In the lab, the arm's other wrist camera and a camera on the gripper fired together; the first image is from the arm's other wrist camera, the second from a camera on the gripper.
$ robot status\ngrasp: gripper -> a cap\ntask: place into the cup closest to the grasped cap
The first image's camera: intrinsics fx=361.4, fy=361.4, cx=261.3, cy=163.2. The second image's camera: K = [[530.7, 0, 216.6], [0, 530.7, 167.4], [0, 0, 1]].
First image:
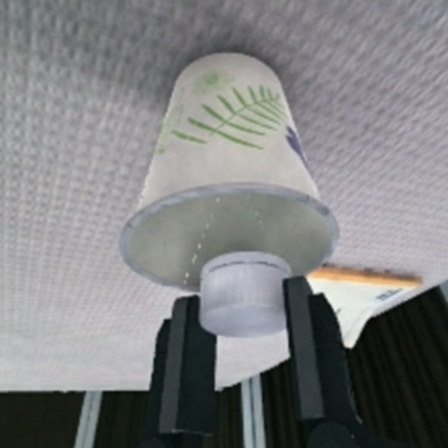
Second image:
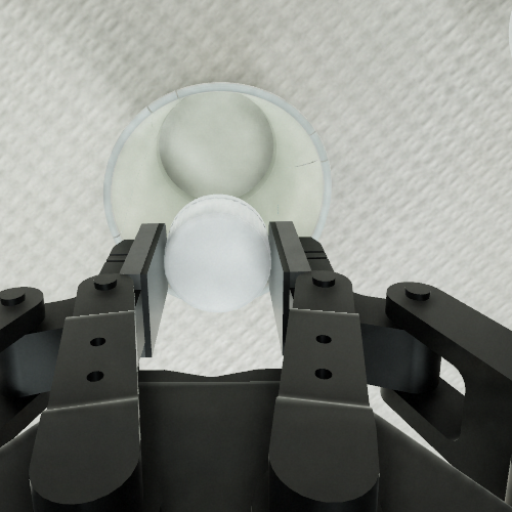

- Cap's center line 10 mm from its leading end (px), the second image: (217, 254)
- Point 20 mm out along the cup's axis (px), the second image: (221, 224)
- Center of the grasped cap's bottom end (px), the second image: (218, 242)
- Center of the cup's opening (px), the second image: (220, 201)

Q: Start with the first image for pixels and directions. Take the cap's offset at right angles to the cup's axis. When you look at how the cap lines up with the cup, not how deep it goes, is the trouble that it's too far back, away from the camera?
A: Yes
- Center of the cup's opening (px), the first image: (235, 253)
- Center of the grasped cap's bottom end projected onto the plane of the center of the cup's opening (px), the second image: (218, 240)
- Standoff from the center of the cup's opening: 1.1 mm
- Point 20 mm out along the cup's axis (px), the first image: (237, 315)

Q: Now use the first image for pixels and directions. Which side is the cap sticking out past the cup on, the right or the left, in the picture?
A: right

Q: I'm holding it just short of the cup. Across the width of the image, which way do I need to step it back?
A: To the left.
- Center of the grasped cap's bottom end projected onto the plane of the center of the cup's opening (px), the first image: (246, 269)

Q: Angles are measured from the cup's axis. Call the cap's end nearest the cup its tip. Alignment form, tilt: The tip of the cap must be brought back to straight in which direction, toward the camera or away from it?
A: The tip must be brought back 2° toward the camera.
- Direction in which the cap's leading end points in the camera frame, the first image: [-0.04, -0.74, 0.67]
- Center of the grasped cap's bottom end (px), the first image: (246, 272)
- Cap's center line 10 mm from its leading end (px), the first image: (246, 300)

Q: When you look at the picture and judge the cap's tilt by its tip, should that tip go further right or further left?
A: The tip should go further left.

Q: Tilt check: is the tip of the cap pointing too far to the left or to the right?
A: right
